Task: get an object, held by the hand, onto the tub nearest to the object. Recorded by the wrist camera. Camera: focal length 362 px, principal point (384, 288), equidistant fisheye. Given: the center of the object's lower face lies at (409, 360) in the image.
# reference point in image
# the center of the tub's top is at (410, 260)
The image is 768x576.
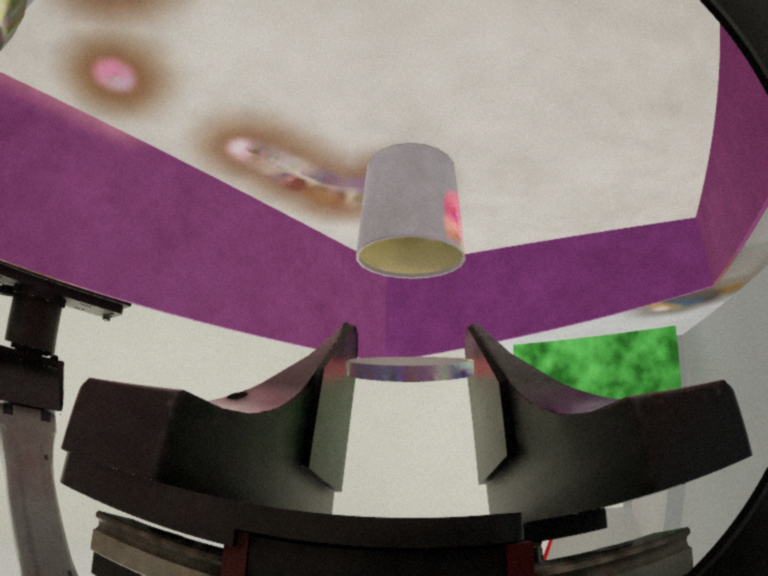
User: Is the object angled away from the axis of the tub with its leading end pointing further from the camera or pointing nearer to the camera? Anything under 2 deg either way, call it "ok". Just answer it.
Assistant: Nearer

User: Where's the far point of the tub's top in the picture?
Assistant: (410, 272)

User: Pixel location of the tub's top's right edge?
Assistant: (445, 260)

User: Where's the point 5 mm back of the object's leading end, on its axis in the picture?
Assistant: (409, 373)

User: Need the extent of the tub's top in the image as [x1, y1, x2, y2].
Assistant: [375, 245, 445, 272]

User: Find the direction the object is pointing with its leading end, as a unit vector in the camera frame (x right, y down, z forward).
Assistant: [0.00, -0.99, 0.13]

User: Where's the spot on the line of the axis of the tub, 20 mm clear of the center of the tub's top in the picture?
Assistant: (410, 308)

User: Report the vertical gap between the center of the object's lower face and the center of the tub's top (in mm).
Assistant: 40 mm

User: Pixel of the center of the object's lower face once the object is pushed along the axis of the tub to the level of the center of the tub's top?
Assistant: (411, 260)

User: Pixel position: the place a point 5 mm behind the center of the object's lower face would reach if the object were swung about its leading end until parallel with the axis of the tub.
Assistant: (409, 373)
